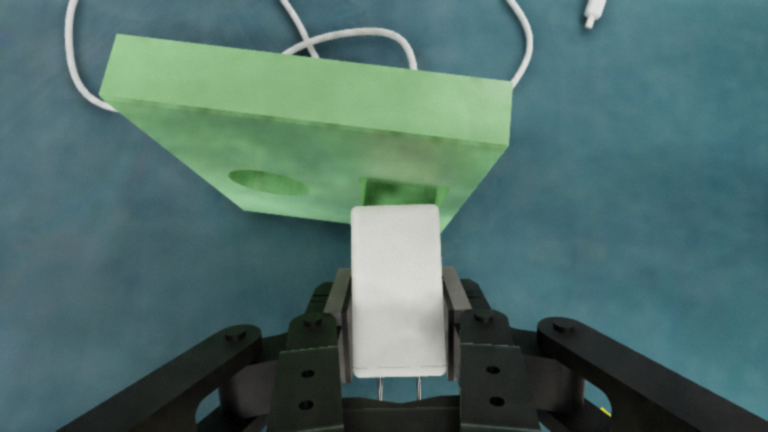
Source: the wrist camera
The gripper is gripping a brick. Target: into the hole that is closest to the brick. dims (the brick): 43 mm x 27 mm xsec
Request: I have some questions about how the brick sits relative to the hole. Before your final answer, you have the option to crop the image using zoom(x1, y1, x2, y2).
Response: zoom(170, 40, 560, 430)
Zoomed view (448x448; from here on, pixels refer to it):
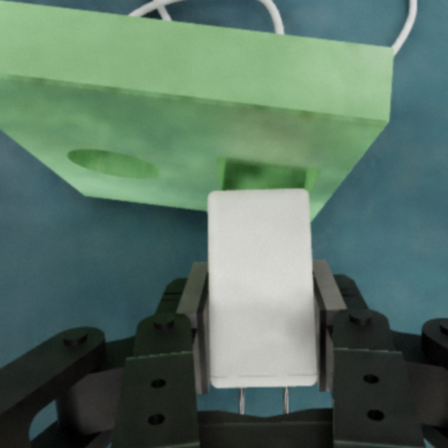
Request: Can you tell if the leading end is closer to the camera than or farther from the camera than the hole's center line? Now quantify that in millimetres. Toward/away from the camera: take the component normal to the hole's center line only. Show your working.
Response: Leading end at x=257, y=200, hole at x=265, y=183
Gap along the axis ≈ 6.0 mm
Pushed straight in, it lands at x=260, y=181
Its miss has a component of 1.5 px closer to the camera
Scale that way ≈ 0.85 px/mm
Offset = 1.5 / 0.85 = 1.8 mm
Final answer: Closer, 1.8 mm
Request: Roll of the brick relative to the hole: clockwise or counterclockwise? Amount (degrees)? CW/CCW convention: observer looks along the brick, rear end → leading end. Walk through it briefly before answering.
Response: Across its leading end, its midline runs from x=213, y=202 to x=301, y=199
Matched to the hole, that would run from x=213, y=201 to x=301, y=199
So it's rolled about 2° counterclockwise
Final answer: Counterclockwise, 2°
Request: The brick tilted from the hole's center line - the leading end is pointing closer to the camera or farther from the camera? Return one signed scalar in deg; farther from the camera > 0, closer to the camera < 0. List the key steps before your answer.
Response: If it were straight, the brick would be seen about 77° from end-on
It's seen about 81° from end-on
Its rear end leans 81 - 77 = 4° farther from the camera, so its leading end points closer to the camera
Final answer: -4
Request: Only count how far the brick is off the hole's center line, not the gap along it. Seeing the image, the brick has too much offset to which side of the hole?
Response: The left
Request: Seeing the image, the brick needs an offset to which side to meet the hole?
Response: The right
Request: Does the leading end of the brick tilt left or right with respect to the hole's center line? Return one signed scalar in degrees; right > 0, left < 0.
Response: -9
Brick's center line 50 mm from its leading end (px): x=262, y=371
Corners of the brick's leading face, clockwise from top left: x=207, y=189, x=309, y=186, x=296, y=209, x=218, y=211
